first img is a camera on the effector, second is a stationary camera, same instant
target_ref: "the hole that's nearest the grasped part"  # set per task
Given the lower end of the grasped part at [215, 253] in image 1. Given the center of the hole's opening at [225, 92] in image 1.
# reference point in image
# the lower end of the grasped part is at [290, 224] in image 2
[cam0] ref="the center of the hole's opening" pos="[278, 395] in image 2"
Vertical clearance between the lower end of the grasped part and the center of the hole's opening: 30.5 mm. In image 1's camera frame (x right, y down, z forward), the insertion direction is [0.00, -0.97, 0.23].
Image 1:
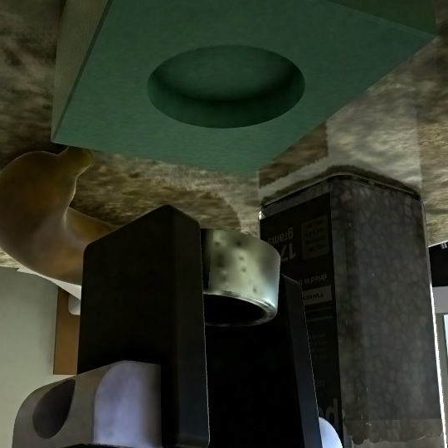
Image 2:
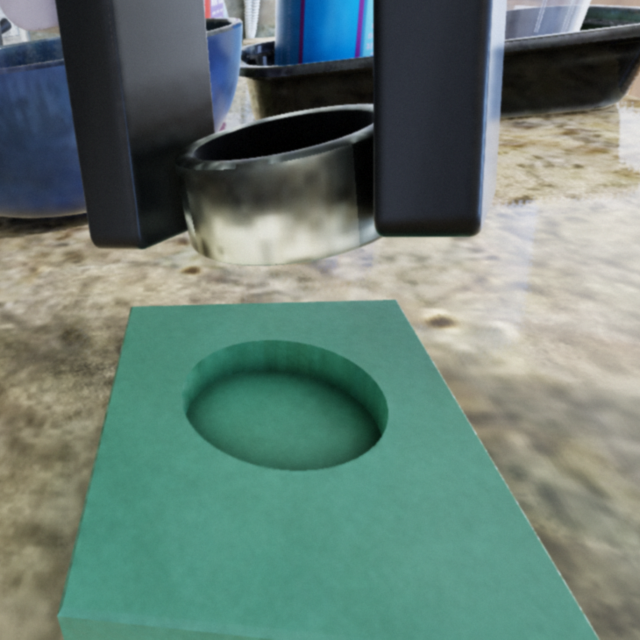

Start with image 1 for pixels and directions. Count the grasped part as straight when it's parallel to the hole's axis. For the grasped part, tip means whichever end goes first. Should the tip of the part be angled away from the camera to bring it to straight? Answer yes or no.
no
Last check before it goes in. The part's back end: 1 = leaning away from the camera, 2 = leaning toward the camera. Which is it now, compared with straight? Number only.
2
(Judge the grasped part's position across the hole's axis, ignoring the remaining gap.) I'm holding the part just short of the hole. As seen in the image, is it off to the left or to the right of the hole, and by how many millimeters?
To the left, 2.0 mm
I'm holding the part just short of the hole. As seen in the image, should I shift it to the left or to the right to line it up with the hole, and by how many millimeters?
To the right, 2.0 mm
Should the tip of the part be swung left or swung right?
It should be swung left.
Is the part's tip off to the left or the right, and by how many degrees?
The right, 6°
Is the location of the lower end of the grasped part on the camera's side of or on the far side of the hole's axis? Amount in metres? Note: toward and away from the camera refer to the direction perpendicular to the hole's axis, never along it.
0.0045 m to the far side
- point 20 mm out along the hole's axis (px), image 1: [226, 191]
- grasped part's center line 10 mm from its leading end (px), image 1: [210, 305]
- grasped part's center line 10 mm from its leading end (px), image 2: [280, 141]
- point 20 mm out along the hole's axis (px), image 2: [282, 281]
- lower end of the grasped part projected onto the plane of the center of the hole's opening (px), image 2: [283, 417]
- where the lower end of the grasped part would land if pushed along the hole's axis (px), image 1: [214, 104]
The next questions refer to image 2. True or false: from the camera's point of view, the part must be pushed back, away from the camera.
True
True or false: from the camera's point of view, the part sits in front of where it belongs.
True
